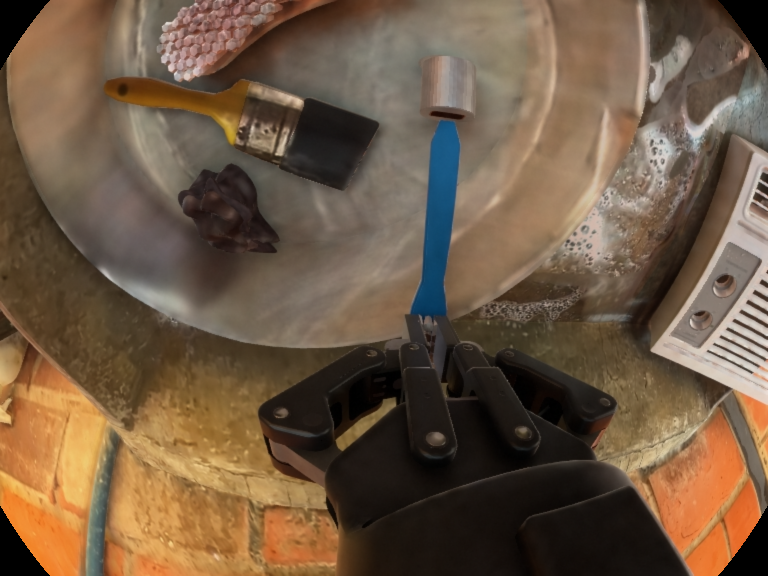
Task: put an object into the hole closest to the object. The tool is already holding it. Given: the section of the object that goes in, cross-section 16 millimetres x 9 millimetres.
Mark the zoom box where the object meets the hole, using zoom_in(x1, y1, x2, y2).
zoom_in(360, 90, 510, 240)
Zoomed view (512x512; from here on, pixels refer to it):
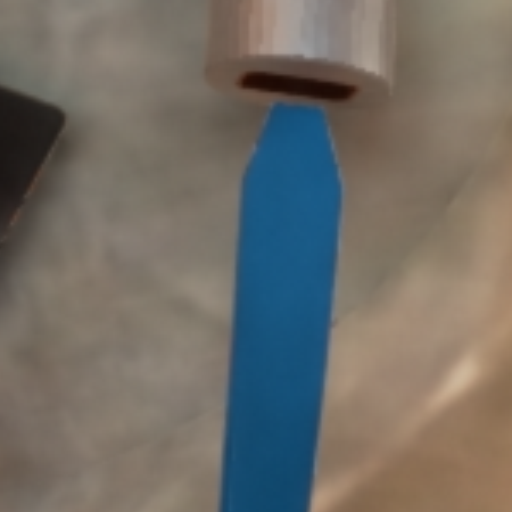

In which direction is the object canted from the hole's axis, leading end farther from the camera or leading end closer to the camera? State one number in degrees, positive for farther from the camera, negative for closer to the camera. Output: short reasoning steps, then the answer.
If it were straight, the object would be seen about 75° from end-on
It's seen about 76° from end-on
Its tail end leans 76 - 75 = 1° farther from the camera, so its leading end points closer to the camera
Final answer: -1

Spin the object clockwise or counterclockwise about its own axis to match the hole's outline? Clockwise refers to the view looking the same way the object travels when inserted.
clockwise

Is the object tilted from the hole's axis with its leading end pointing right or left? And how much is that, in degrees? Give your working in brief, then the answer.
Leading end at (296, 107)
50 mm back along its center line: (273, 417)
If it were straight, that would be at (273, 418)
The difference has a component of 0.6 px left
At about 6.37 px/mm, that's 0.6 / 6.37 = 0.1 mm
Its tail end leans asin(0.1 / 50) = 0° that way
Final answer: 0°

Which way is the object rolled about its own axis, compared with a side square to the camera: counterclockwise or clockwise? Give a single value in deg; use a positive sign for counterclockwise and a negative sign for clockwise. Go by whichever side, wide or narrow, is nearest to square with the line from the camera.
-3

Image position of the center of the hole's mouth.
(297, 86)

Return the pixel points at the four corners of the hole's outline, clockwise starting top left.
(248, 70), (360, 87), (342, 102), (237, 87)

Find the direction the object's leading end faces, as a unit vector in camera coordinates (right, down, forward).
[0.06, -0.95, -0.32]

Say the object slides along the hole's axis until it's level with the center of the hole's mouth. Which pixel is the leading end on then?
(298, 80)

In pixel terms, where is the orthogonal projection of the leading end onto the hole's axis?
(296, 113)
